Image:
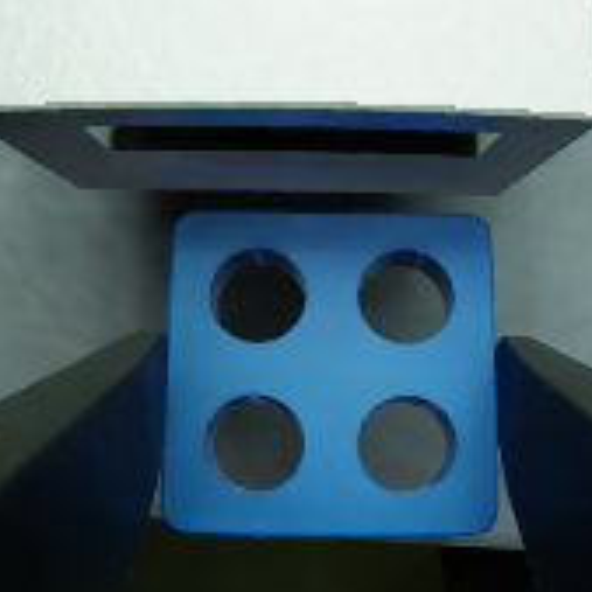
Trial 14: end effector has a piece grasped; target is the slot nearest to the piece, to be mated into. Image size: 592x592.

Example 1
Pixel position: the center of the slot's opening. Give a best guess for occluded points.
(292, 140)
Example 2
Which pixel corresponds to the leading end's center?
(332, 219)
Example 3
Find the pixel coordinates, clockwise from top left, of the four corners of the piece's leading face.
(177, 209), (487, 212), (475, 230), (187, 227)
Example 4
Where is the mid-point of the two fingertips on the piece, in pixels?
(321, 372)
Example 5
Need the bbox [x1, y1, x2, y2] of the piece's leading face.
[177, 209, 487, 230]
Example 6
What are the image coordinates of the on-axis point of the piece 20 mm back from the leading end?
(331, 358)
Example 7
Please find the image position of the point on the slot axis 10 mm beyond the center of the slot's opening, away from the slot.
(290, 220)
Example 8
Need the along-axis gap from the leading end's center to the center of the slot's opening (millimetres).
8
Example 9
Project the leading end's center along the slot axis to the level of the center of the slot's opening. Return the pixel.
(333, 167)
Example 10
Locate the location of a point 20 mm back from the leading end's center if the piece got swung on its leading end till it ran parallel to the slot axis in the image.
(330, 360)
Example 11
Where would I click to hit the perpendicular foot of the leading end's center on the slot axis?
(290, 200)
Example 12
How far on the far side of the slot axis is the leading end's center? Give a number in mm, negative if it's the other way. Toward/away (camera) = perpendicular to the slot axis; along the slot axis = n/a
17
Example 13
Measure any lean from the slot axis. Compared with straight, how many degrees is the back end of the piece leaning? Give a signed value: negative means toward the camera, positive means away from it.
-10°
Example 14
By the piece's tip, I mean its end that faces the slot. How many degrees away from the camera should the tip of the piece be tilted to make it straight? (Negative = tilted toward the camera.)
-10°
